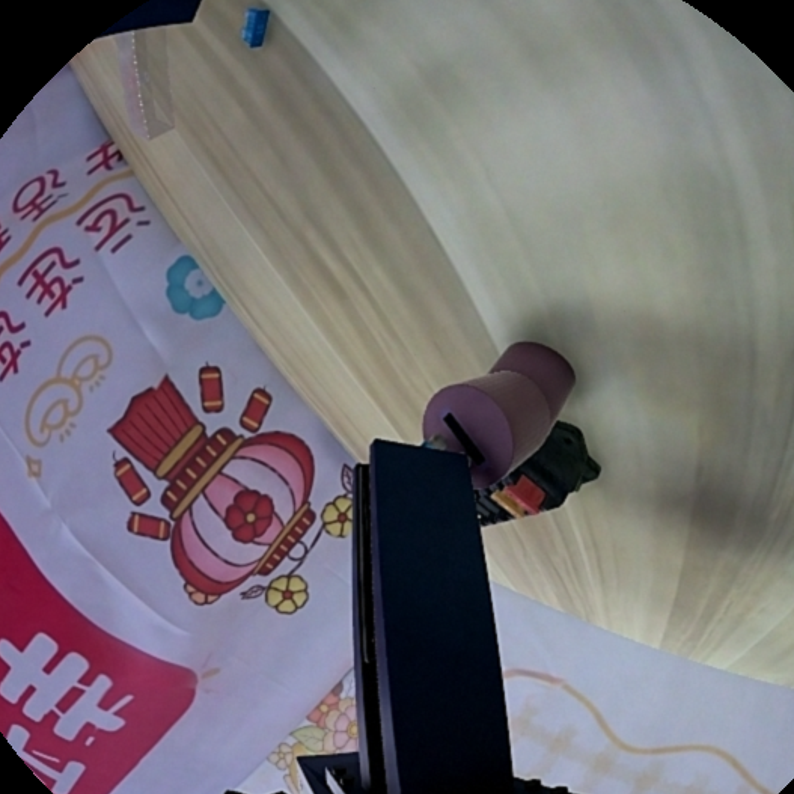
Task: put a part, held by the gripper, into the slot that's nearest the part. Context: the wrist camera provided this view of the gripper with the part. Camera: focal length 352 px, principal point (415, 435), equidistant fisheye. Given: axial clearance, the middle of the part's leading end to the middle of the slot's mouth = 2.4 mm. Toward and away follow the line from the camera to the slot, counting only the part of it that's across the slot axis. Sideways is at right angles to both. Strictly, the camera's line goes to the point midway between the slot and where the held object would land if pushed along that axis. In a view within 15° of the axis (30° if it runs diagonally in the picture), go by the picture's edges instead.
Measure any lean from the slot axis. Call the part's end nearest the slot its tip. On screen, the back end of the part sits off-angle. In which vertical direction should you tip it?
Up
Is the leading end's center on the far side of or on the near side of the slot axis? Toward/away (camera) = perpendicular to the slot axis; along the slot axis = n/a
far side
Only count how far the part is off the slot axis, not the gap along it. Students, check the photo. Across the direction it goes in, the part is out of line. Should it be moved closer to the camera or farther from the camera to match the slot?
Closer
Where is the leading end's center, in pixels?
(454, 445)
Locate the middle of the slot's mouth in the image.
(464, 438)
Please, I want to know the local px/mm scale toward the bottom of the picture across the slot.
3.3
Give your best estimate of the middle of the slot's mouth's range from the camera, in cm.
10.7 cm
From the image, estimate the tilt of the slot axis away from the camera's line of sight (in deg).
38 degrees
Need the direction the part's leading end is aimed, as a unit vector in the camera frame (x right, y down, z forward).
[0.46, -0.61, 0.65]
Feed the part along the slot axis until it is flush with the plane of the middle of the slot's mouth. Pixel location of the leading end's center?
(459, 443)
